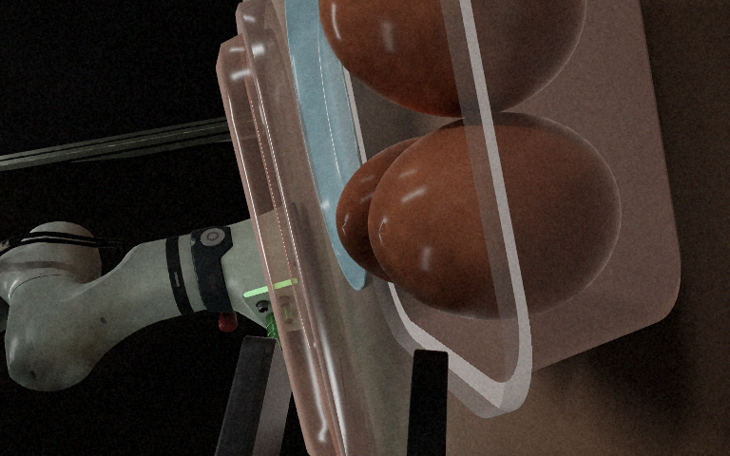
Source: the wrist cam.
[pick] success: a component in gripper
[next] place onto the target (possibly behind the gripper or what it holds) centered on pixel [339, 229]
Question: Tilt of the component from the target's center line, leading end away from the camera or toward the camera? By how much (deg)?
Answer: Toward, 1.2°

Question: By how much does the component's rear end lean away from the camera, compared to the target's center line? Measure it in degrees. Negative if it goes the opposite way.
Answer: +1.2

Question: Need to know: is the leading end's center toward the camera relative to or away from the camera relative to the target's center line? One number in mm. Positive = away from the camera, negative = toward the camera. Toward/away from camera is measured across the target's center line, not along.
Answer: +3

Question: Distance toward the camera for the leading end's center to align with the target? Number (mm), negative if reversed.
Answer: +3

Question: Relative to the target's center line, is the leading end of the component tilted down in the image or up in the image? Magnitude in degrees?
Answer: Up, 1.0°

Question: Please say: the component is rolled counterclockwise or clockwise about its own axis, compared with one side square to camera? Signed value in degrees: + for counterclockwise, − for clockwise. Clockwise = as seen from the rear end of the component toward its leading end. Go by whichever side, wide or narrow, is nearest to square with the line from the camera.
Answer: -7.8

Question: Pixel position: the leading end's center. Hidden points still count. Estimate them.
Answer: (310, 236)

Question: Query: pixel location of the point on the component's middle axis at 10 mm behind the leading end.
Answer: (271, 245)

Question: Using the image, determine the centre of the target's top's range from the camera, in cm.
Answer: 15.0 cm

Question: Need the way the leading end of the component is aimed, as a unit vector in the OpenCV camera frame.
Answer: [0.96, -0.23, 0.16]

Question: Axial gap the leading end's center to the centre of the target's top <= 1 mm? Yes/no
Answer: No

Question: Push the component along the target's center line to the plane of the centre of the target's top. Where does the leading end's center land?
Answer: (338, 230)

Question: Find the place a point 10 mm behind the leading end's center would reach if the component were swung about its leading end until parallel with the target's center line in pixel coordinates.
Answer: (271, 245)
